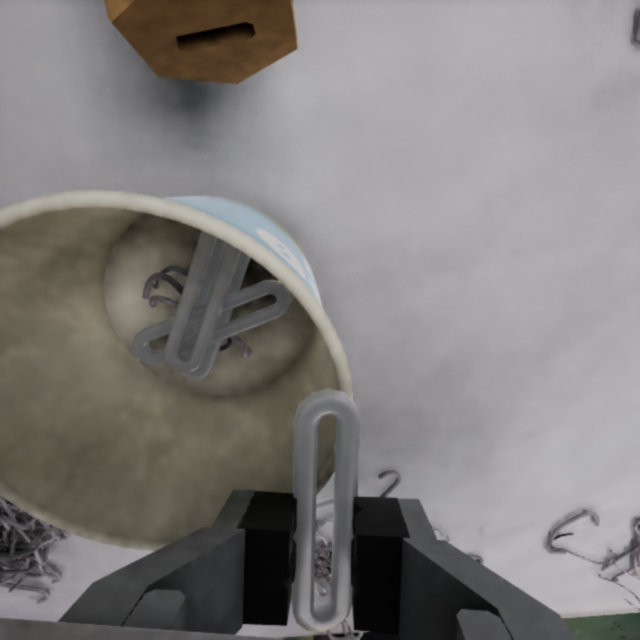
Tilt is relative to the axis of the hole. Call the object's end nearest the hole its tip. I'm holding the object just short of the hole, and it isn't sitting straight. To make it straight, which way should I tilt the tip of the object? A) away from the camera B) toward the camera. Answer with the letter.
A
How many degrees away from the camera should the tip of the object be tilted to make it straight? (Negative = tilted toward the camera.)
5°
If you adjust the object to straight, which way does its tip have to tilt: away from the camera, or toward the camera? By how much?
Away from the camera, 5 degrees
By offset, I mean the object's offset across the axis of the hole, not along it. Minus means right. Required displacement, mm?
9 mm
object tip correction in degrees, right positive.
-11
